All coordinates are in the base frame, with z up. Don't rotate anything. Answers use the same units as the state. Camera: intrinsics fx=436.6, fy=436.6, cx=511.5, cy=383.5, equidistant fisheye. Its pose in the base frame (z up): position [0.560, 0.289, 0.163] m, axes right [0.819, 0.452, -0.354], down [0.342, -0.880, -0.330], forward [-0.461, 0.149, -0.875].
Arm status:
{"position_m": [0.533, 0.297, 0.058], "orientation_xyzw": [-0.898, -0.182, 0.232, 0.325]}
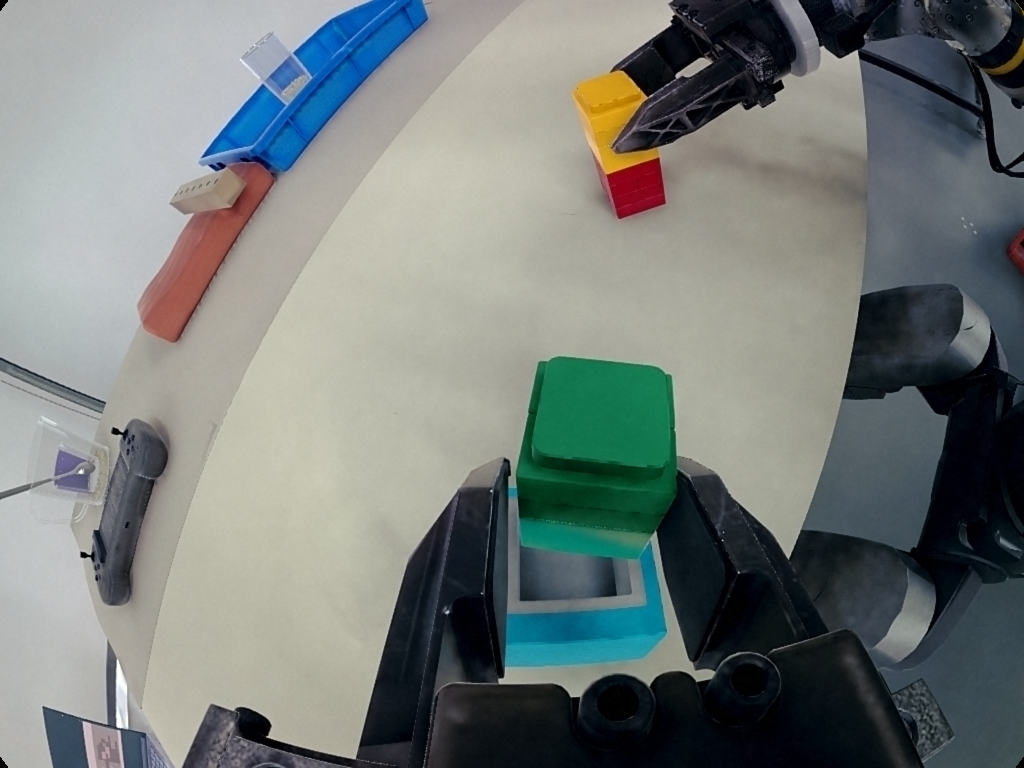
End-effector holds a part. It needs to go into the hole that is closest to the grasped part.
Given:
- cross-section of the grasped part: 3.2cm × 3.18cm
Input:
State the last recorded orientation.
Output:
[-0.898, -0.182, 0.232, 0.325]
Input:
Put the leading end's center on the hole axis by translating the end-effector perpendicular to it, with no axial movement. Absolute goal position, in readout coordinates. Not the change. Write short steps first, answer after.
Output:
Now at [0.533, 0.297, 0.058]
Move by [-0.003, 0.001, 0.000]
x: 0.533 - 0.003 = 0.530
y: 0.297 + 0.001 = 0.298
z: 0.058 + 0.000 = 0.058
Final answer: [0.530, 0.298, 0.058]
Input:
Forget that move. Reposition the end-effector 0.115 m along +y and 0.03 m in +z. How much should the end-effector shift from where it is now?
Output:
[0.000, 0.115, 0.030]
